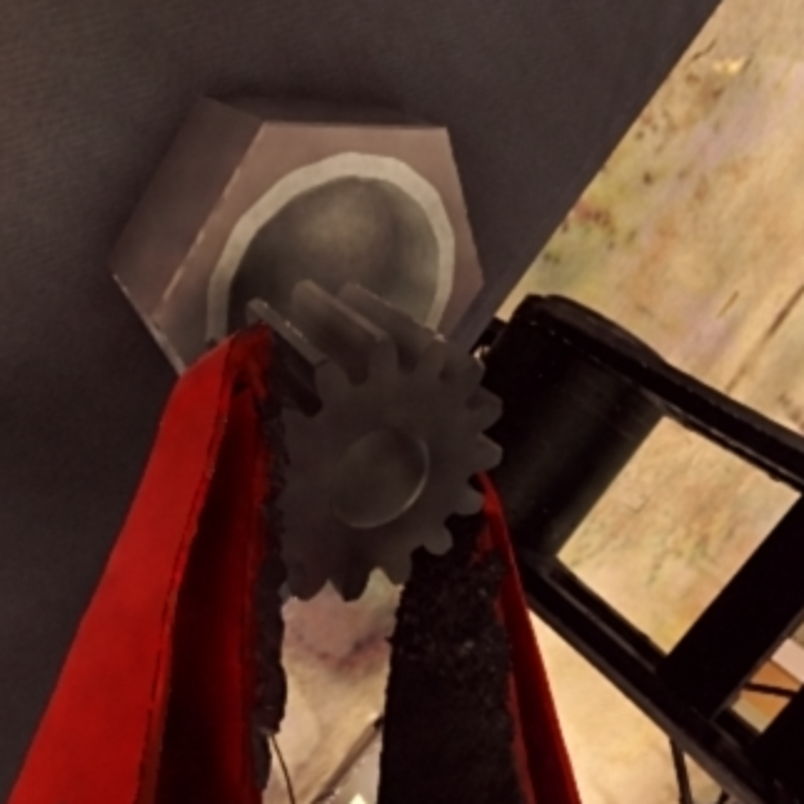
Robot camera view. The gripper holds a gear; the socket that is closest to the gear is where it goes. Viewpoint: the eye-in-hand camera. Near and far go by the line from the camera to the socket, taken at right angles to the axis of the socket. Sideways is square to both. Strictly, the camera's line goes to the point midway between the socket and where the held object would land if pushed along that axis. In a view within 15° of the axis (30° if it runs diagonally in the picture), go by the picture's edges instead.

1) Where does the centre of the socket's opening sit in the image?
[340, 299]
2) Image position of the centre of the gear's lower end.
[305, 401]
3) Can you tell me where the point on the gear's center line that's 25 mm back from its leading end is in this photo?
[379, 478]
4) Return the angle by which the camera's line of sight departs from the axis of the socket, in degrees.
39.4 degrees
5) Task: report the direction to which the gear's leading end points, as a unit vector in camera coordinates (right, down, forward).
[-0.41, -0.39, 0.83]
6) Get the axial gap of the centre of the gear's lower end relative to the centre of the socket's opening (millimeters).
9.9 mm
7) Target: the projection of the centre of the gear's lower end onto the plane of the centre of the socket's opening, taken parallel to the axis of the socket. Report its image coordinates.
[279, 374]
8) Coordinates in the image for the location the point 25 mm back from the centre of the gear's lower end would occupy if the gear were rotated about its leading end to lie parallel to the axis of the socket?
[391, 486]
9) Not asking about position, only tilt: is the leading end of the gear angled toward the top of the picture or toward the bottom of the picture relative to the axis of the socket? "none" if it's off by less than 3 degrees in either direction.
none
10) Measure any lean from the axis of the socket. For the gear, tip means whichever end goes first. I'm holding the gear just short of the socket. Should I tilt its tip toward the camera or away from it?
Toward the camera.
